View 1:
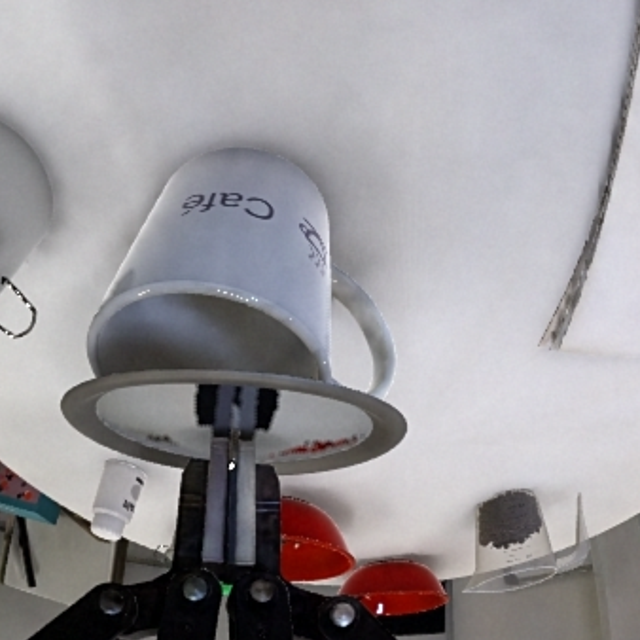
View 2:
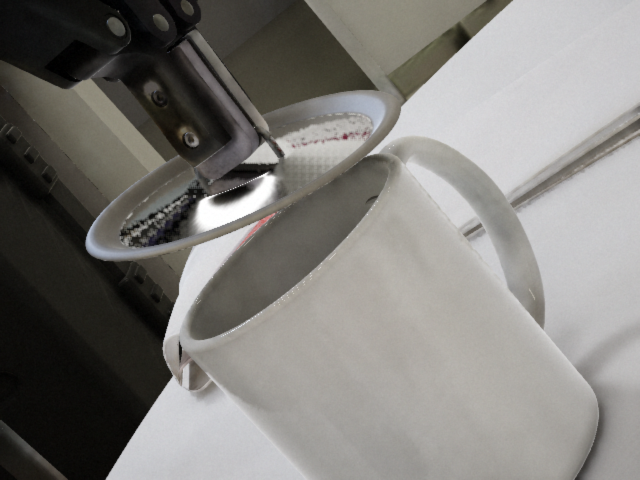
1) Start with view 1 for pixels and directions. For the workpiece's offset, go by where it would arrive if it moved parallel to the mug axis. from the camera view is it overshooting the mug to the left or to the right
to the right

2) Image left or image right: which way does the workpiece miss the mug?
Image right

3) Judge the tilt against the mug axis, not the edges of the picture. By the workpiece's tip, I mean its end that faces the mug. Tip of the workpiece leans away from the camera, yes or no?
No

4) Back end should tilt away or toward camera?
toward

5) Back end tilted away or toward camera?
away

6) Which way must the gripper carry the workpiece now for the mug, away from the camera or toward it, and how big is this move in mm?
Away from the camera, 5 mm.

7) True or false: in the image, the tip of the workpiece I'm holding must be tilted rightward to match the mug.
True

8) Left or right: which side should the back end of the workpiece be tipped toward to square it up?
Left

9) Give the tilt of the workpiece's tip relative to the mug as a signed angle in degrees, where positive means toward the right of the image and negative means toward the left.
-6.6°
